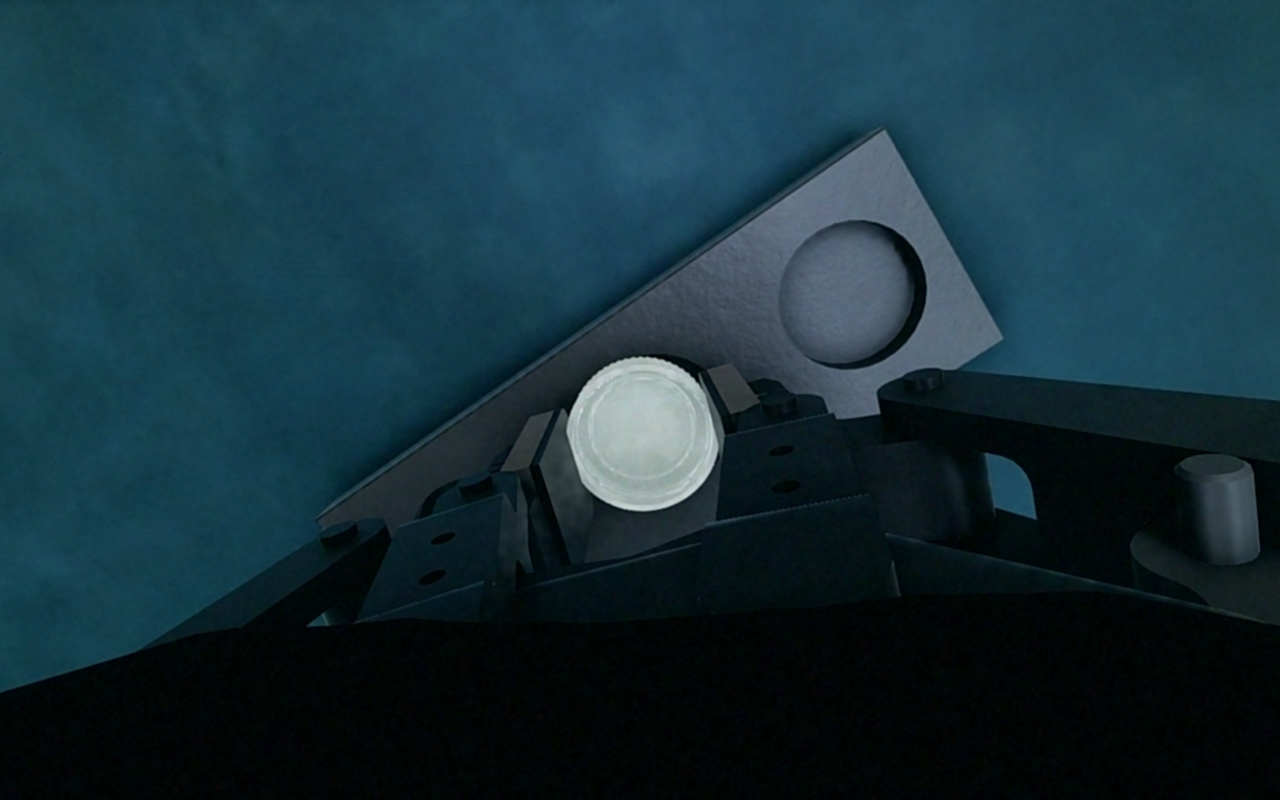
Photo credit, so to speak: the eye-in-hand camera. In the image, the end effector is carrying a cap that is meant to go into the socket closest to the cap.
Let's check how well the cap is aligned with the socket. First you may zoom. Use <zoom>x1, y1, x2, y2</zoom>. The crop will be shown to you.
<zoom>490, 200, 800, 510</zoom>
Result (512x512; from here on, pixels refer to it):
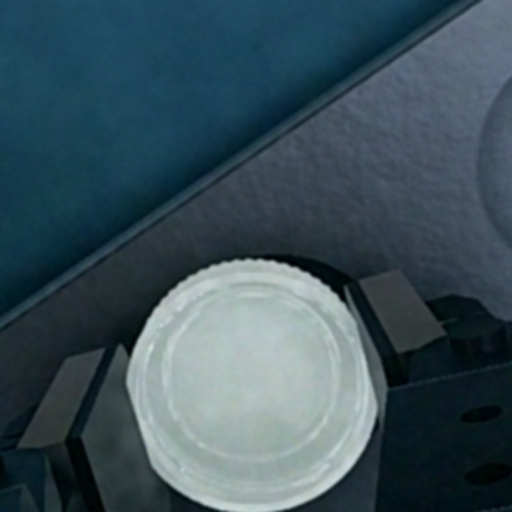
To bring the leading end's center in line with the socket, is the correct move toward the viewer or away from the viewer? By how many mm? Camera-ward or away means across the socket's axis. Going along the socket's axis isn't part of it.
away, 0.5 mm
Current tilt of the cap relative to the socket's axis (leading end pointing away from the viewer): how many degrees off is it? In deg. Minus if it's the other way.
0
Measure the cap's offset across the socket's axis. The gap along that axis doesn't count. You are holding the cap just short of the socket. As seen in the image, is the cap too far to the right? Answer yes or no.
No
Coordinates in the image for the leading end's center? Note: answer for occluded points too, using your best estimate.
(251, 370)
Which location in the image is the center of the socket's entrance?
(277, 370)
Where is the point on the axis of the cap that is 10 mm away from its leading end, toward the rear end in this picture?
(252, 393)
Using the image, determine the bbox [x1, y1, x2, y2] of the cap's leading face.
[136, 257, 365, 478]
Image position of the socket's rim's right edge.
(396, 362)
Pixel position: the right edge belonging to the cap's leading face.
(366, 362)
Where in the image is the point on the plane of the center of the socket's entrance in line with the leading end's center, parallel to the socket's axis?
(251, 369)
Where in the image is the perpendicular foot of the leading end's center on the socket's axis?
(277, 372)
